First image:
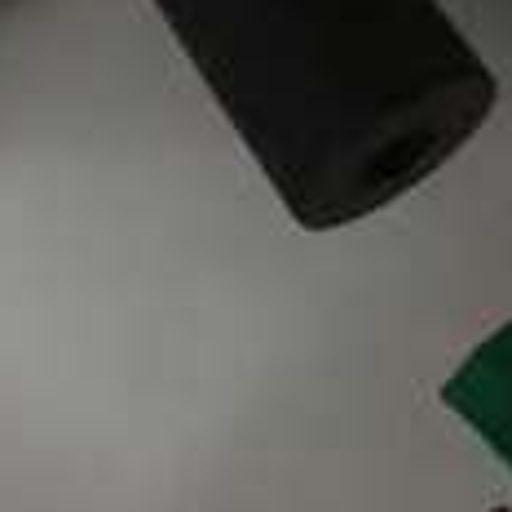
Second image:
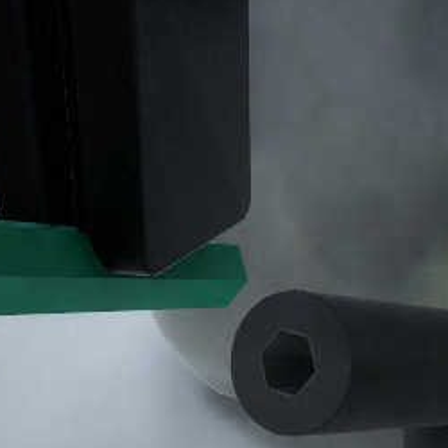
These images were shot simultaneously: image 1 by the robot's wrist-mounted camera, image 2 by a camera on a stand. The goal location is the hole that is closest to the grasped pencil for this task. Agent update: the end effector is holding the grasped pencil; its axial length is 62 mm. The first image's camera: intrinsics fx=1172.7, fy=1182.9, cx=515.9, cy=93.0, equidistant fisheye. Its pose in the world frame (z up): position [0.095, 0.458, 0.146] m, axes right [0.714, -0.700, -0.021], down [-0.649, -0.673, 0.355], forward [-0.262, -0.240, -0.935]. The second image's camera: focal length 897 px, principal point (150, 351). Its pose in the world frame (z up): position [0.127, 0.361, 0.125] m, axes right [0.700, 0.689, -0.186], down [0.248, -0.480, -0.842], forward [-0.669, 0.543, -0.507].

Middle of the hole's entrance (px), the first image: (400, 156)
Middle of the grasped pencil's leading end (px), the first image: (475, 360)
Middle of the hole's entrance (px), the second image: (287, 362)
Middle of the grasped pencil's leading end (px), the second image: (219, 273)
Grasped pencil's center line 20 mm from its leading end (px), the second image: (120, 270)
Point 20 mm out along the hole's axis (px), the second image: (189, 360)
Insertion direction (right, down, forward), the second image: [0.69, 0.02, 0.73]
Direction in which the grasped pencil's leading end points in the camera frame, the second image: [0.55, -0.06, 0.83]
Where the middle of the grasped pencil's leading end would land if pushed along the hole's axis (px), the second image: (305, 285)
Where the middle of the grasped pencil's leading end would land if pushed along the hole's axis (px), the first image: (331, 156)
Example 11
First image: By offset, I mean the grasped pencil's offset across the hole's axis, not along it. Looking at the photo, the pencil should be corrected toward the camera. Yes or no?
No
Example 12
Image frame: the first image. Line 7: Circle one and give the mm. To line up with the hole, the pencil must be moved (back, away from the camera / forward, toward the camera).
Back, away from the camera, 10 mm
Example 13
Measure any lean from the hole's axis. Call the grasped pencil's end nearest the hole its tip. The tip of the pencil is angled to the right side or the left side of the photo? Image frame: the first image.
It is angled to the left side.
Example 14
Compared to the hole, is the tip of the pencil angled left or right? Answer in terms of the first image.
Left.
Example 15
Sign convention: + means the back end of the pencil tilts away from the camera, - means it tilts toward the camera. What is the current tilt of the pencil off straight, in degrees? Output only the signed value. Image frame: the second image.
-10
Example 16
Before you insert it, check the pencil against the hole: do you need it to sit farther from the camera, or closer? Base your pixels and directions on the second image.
Farther
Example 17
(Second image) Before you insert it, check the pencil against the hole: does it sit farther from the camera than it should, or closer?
Closer
